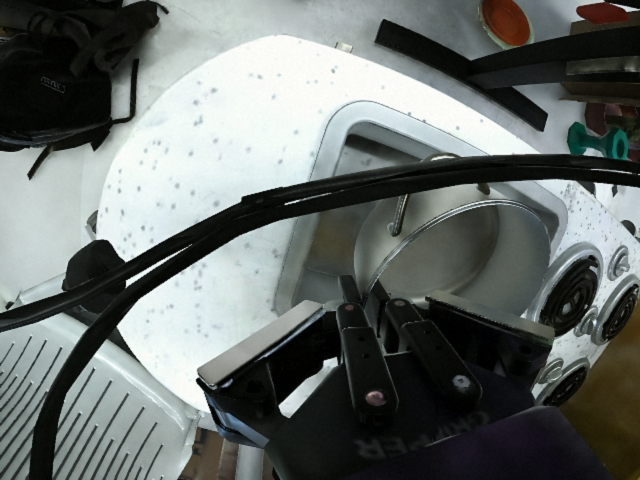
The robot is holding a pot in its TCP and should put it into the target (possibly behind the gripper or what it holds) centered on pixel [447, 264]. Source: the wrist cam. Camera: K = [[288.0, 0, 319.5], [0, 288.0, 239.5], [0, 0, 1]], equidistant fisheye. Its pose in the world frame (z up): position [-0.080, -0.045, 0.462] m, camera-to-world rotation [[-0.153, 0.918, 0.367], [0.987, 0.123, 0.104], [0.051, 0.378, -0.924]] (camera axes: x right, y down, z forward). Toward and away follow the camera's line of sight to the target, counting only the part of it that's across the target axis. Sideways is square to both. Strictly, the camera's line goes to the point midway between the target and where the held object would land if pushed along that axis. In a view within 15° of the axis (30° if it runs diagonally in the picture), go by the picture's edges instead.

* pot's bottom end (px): [429, 243]
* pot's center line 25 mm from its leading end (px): [443, 264]
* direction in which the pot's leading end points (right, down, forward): [-0.07, -0.54, 0.84]
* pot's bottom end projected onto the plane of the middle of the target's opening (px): [425, 239]

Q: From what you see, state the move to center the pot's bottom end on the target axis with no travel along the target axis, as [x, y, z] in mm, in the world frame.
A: [18.4, 27.5, 0.0]

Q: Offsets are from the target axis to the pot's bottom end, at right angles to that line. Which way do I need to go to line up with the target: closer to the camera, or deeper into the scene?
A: Deeper into the scene.

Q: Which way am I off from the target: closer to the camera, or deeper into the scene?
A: Closer to the camera.

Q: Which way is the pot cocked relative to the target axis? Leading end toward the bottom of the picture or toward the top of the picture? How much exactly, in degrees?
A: 7 degrees up

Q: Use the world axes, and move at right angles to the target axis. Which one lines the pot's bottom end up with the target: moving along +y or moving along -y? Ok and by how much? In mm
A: 27 mm +y

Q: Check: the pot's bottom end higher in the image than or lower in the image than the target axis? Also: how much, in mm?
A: 1 mm higher

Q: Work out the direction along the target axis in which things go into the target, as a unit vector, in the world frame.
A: [0.00, 0.00, -1.00]

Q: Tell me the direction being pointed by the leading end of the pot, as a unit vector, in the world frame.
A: [-0.17, -0.05, -0.98]

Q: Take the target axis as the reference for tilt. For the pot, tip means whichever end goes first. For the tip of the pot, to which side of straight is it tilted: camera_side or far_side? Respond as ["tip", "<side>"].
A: ["tip", "camera_side"]
